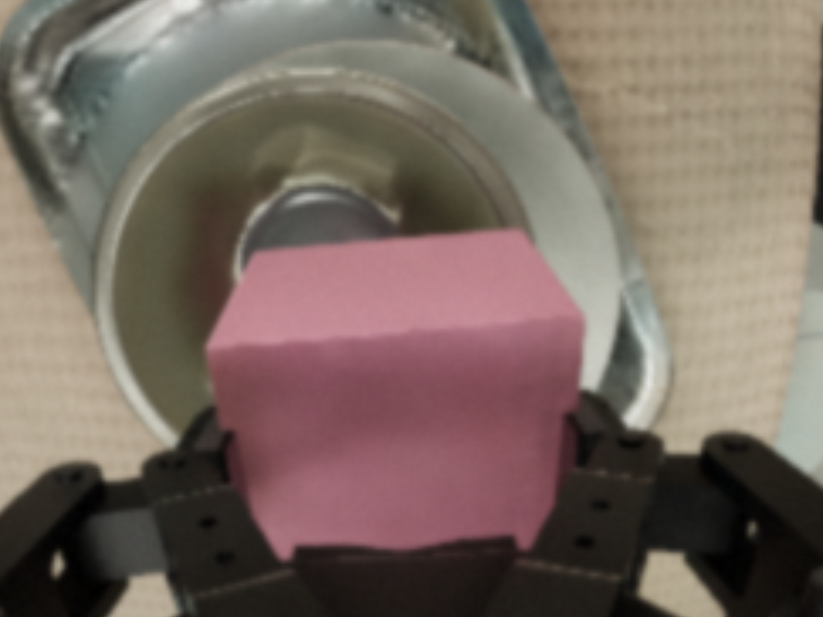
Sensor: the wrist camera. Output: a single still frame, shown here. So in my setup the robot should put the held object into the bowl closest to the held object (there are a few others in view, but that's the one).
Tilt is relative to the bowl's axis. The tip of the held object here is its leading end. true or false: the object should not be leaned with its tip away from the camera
false
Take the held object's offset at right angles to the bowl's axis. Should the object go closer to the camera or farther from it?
Closer
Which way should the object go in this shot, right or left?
It should go left.
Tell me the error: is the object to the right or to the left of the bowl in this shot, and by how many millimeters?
To the right, 25 millimeters
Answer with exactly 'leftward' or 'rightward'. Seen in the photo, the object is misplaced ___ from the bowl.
rightward
